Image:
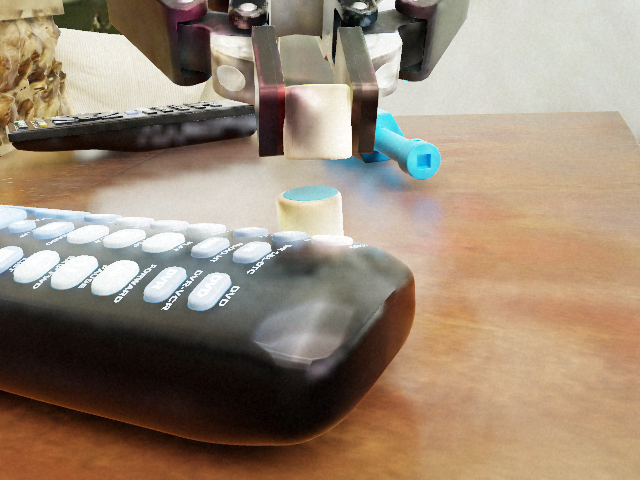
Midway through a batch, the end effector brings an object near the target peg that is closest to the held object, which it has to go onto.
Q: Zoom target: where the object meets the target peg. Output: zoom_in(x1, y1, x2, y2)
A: zoom_in(230, 20, 440, 230)
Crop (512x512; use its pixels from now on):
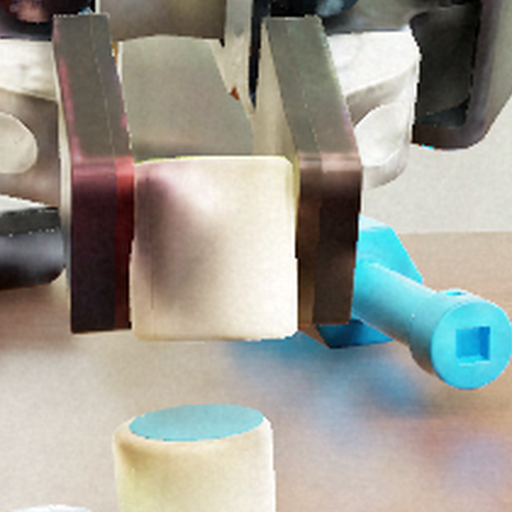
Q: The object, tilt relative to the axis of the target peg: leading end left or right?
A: Left
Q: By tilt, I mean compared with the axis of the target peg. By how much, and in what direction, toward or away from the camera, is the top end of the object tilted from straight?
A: 10° away from the camera
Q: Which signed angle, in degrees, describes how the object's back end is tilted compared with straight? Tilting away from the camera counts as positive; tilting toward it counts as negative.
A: +10°
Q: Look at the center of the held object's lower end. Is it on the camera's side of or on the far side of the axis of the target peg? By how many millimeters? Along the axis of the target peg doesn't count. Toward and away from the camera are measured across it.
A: Camera's side, 1 mm
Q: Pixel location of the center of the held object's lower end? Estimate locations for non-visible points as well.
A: (214, 338)
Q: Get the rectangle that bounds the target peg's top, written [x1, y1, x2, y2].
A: [112, 402, 270, 444]
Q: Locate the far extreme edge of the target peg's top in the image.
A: (189, 403)
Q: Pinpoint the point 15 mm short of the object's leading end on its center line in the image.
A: (210, 201)
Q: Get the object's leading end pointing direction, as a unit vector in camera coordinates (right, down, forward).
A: [0.03, 0.99, 0.15]
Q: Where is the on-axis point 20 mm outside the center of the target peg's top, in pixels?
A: (177, 247)
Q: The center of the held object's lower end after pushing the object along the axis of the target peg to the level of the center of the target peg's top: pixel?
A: (220, 423)
